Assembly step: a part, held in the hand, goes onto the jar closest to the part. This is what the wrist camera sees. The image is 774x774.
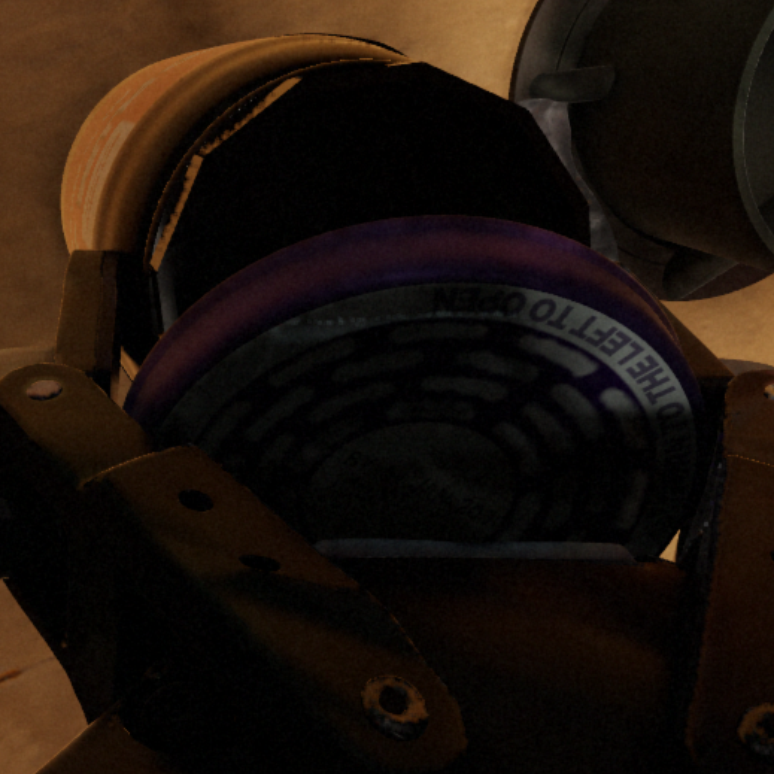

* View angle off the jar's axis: 23°
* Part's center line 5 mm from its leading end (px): (403, 483)
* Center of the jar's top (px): (384, 294)
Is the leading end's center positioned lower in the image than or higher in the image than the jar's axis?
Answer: Lower
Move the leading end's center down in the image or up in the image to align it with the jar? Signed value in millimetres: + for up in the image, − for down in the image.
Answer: +16
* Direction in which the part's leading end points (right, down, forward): [-0.01, -0.59, 0.81]
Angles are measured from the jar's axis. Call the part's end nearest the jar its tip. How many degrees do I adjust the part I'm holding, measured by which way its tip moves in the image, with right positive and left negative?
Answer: -7°
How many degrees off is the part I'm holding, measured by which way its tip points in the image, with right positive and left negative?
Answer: 7°
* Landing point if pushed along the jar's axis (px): (352, 412)
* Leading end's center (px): (395, 453)
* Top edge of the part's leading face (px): (441, 211)
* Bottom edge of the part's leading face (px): (362, 629)
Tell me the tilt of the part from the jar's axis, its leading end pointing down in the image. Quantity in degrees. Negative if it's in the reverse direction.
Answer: -24
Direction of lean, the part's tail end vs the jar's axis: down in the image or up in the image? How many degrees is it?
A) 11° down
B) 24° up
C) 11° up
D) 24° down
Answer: D
